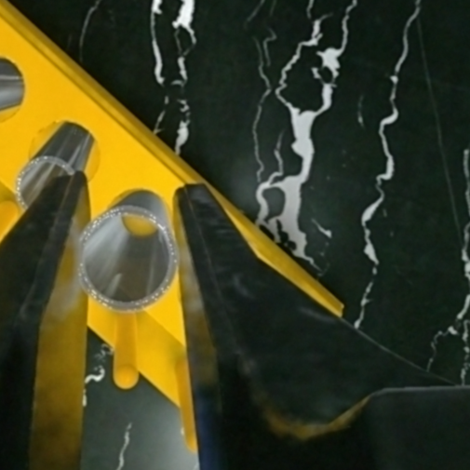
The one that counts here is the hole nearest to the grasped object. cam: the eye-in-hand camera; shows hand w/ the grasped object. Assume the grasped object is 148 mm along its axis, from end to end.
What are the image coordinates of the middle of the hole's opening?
[138, 222]
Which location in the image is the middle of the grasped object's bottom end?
[142, 213]
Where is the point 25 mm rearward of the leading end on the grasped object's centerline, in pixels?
[141, 217]
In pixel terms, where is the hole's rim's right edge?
[173, 222]
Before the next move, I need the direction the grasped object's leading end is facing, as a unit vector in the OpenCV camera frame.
[-0.01, 0.13, 0.99]
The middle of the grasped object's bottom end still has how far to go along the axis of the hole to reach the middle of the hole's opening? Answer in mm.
Unclear from nearly end-on: roughly 0 to 10 mm. A look from the side would settle it.
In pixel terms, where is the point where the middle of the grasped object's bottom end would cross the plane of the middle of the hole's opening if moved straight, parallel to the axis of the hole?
[142, 212]
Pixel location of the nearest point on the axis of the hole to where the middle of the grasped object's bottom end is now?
[138, 223]
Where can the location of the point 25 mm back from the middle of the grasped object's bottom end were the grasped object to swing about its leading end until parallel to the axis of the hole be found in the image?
[144, 228]
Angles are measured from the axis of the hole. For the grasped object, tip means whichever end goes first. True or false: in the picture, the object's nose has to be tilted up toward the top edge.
True
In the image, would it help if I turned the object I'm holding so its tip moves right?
No
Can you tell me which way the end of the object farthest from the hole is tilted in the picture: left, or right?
Left
